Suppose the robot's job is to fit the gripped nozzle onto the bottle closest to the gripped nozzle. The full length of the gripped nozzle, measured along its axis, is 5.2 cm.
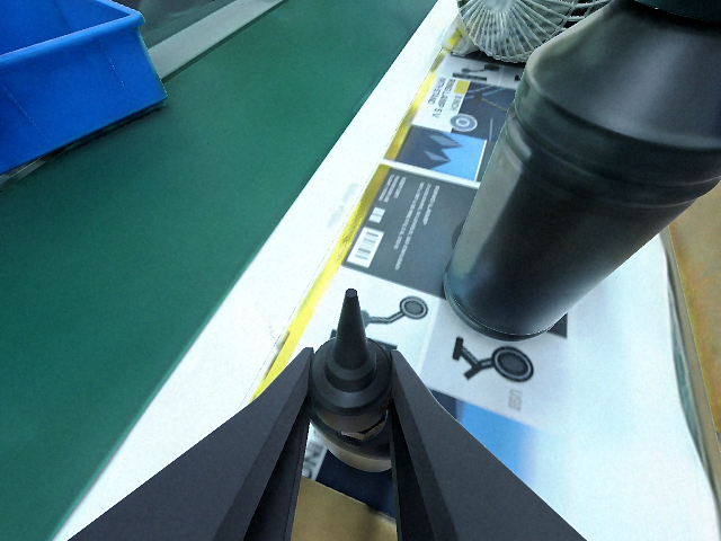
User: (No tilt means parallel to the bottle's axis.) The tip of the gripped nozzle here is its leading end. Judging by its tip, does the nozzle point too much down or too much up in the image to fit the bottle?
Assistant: down

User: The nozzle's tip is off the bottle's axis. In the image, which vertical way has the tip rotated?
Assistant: Down

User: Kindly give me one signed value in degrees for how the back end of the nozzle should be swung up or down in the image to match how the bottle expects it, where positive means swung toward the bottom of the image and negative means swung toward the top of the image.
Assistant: +8°

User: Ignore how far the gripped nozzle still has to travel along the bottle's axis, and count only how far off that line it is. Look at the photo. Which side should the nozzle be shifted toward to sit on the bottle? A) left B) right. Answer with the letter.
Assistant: B

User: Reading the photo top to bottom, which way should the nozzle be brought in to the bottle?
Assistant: Toward the bottom

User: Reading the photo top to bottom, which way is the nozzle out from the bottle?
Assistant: Toward the top

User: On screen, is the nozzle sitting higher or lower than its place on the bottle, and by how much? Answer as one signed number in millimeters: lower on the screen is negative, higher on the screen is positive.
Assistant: +1.9 mm
